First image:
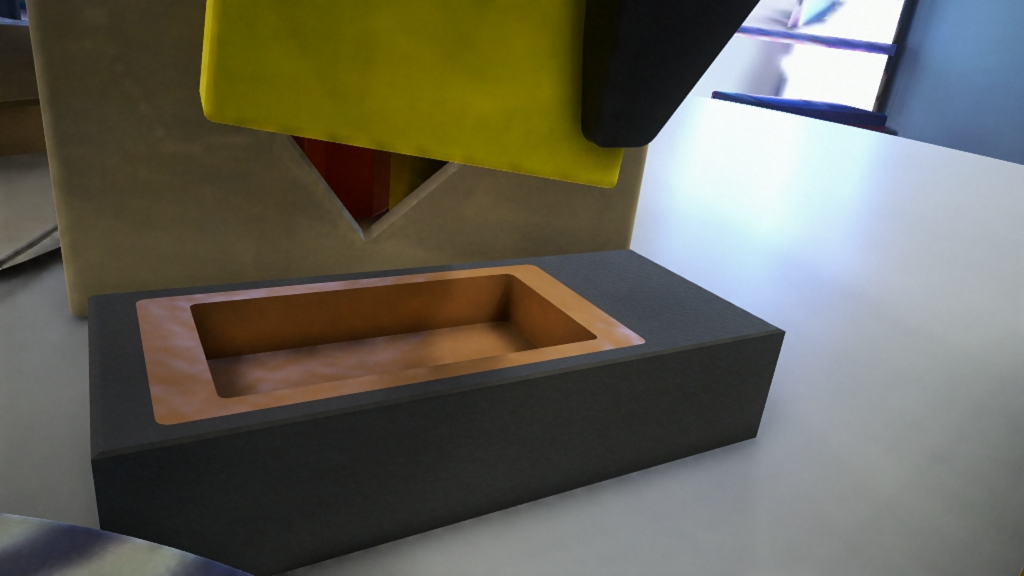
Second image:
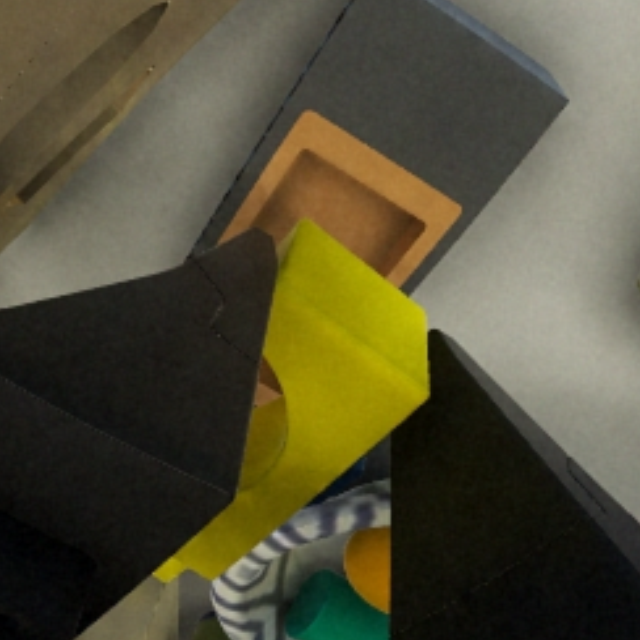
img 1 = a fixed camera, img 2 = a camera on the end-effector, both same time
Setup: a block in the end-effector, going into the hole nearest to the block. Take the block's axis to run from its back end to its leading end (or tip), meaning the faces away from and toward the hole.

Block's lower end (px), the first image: (409,144)
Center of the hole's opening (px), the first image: (399,321)
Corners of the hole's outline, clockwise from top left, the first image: (188,304), (511,273), (600,338), (218,400)
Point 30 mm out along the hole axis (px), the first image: (408,149)
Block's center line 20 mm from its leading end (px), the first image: (432,11)
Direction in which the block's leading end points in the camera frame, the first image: [-0.21, 0.94, 0.26]
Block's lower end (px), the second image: (268,368)
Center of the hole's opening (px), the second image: (292,286)
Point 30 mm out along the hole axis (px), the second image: (268,365)
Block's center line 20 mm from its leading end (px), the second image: (250,426)
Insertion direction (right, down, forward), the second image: [0.13, -0.41, 0.90]
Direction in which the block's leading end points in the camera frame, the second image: [0.09, -0.28, 0.96]
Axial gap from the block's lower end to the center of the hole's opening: 3.1 cm
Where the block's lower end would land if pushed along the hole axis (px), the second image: (293,286)
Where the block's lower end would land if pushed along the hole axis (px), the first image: (399,322)
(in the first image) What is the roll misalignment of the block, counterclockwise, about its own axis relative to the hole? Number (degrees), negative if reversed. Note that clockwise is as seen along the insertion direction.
-6
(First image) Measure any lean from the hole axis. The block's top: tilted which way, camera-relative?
Away from the camera.
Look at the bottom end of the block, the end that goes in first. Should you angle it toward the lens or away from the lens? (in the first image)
away
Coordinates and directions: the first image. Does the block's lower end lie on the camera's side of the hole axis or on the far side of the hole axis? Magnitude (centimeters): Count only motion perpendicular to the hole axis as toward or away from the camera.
0.0 cm
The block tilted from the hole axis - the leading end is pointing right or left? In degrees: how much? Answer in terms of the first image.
Left, 7°
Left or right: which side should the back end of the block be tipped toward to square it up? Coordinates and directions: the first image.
Left
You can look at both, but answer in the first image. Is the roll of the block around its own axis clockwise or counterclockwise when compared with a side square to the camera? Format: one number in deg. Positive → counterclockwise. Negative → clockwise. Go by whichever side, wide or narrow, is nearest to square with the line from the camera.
17
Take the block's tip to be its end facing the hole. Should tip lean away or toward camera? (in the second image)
toward
